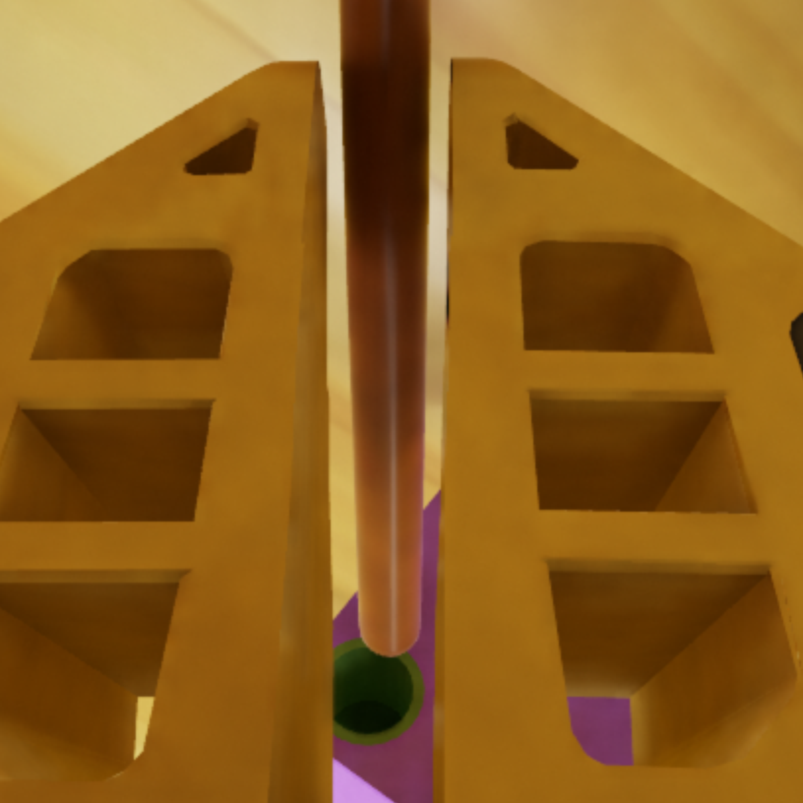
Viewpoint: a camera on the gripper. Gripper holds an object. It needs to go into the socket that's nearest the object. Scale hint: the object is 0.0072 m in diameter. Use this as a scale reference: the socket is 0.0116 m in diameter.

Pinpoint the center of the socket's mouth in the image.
(367, 689)

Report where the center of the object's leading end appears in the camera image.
(390, 635)

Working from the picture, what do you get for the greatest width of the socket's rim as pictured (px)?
91 px

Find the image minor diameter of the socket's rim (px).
87 px

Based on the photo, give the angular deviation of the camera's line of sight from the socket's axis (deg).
27°

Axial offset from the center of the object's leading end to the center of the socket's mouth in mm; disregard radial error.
16 mm

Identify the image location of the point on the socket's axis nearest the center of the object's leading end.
(368, 622)

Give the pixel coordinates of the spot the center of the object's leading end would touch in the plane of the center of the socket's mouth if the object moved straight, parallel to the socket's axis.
(388, 701)

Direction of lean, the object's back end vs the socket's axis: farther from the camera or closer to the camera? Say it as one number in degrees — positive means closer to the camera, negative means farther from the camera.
+1

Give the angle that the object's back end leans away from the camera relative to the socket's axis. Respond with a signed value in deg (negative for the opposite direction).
-1

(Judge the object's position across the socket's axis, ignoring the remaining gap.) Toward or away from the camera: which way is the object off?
Toward the camera

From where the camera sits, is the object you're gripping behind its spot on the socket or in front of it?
In front
